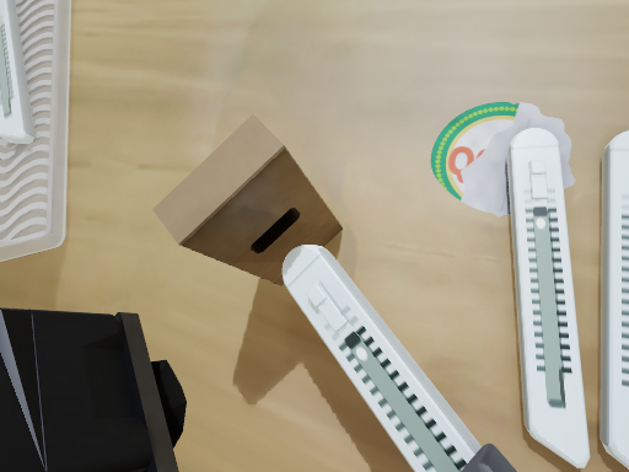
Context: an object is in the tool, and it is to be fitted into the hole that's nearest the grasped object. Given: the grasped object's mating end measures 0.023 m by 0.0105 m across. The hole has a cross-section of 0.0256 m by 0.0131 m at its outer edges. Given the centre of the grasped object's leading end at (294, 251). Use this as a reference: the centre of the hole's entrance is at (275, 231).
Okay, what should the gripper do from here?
Swing the object's tail end 4.7° right, pivoting on its leading end. Twist it 17.6° clockwise, as seen from its tail end. Move the object 4.9 mm to the near side. Then slide it straight in.
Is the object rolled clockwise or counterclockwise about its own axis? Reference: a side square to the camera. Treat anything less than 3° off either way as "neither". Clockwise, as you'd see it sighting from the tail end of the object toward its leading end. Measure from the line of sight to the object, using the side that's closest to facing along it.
counterclockwise
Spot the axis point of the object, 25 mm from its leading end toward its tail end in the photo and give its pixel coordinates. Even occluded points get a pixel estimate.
(328, 297)
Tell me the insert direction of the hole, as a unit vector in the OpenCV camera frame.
[-0.63, -0.69, 0.35]
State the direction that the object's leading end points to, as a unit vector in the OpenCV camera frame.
[-0.57, -0.73, 0.37]
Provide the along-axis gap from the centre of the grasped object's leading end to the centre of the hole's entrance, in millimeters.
10.8 mm
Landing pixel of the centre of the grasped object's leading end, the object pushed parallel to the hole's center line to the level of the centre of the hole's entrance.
(279, 234)
